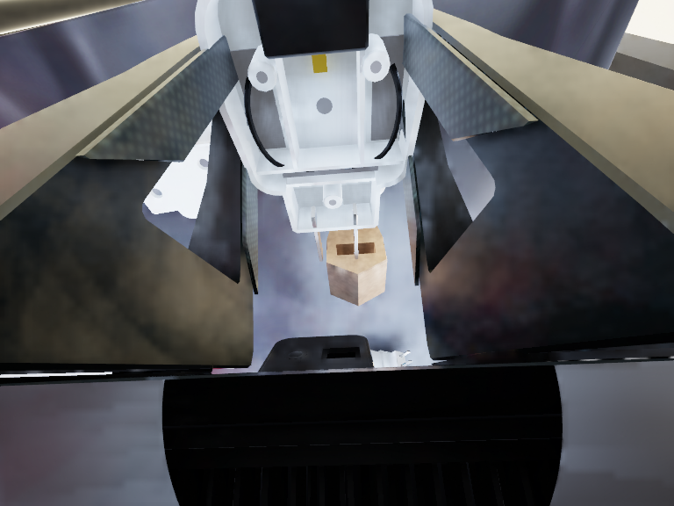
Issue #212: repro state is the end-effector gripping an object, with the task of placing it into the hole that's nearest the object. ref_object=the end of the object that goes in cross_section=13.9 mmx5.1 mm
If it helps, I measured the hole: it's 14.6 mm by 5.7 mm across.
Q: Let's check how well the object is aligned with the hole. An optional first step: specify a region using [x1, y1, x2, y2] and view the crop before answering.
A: [210, 120, 450, 360]
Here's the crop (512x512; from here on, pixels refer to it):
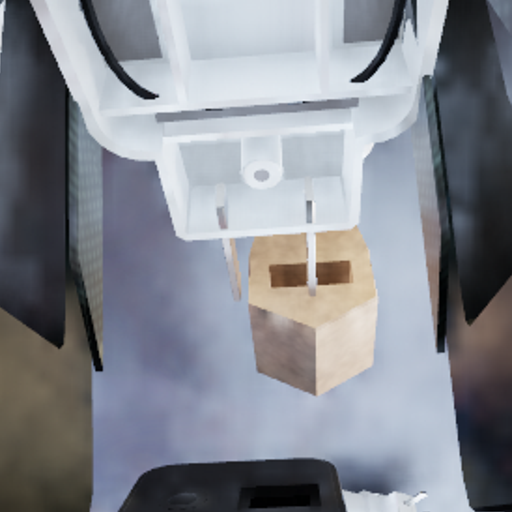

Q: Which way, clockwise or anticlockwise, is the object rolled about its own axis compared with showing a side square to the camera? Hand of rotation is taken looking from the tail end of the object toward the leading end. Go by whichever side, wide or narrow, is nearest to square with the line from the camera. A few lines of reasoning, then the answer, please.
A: Across its leading end, its midline runs from (233,290) to (315,285)
Square to the camera, that would run from (233,292) to (315,283)
So it's rolled about 3° clockwise
Final answer: clockwise

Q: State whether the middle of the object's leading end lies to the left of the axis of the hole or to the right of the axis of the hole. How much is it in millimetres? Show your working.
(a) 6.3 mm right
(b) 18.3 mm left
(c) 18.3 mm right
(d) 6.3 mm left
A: Leading end at (274,288), hole at (310,274)
Gap along the axis ≈ 1.0 mm
Pushed straight in, it lands at (274,292)
Its miss has a component of 36.5 px to the left
Scale that way ≈ 5.79 px/mm
Offset = 36.5 / 5.79 = 6.3 mm
Final answer: d

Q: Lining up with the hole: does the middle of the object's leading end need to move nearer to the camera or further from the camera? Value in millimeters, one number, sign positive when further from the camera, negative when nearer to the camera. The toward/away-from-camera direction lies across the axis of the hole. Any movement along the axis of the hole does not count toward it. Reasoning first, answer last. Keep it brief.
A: Leading end at (274,288), hole at (310,274)
Gap along the axis ≈ 1.0 mm
Pushed straight in, it lands at (274,292)
Its miss has a component of 15.9 px nearer to the camera
Scale that way ≈ 4.13 px/mm
Offset = 15.9 / 4.13 = 3.8 mm
Final answer: +3.8

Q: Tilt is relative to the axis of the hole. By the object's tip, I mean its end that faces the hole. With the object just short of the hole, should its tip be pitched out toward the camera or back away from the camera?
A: Out toward the camera

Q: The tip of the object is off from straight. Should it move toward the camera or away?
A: toward

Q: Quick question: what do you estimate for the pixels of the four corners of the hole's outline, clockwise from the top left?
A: (268,265), (350,260), (354,283), (269,288)

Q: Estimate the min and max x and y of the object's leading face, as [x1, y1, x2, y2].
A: [233, 273, 316, 302]

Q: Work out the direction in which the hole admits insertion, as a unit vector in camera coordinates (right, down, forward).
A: [0.06, 0.70, 0.71]

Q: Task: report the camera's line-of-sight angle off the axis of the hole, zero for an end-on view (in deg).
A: 45

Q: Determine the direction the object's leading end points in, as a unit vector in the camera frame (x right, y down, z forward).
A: [0.07, 0.61, 0.79]

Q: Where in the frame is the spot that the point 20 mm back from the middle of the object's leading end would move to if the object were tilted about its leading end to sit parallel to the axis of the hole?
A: (266,192)
